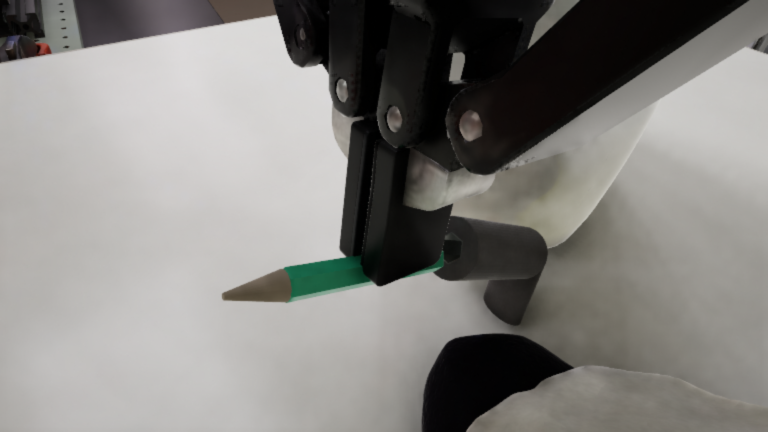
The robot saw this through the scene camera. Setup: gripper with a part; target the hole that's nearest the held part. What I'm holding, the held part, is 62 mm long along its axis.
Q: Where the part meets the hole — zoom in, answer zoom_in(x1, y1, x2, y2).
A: zoom_in(390, 210, 490, 310)
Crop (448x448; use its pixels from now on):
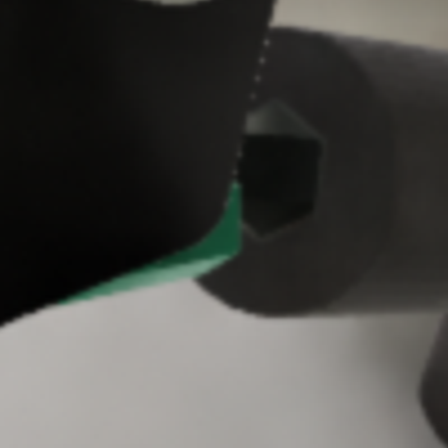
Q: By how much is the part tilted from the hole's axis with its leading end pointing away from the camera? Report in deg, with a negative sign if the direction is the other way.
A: -11
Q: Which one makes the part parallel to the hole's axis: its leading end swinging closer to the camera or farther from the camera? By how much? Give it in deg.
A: 11° farther
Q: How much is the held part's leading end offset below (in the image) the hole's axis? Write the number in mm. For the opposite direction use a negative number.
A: 3
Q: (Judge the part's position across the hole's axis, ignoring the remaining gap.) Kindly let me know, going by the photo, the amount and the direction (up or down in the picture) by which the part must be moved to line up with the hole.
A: Up, 3 mm
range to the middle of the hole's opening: 14.8 cm
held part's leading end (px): (203, 211)
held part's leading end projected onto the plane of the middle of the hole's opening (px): (272, 213)
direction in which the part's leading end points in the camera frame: [0.78, -0.08, 0.62]
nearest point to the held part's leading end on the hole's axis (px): (198, 166)
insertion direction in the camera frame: [0.66, 0.08, 0.75]
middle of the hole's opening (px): (268, 170)
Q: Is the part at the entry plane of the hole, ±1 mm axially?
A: no
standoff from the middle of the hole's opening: 8 mm
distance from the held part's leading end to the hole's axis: 3 mm
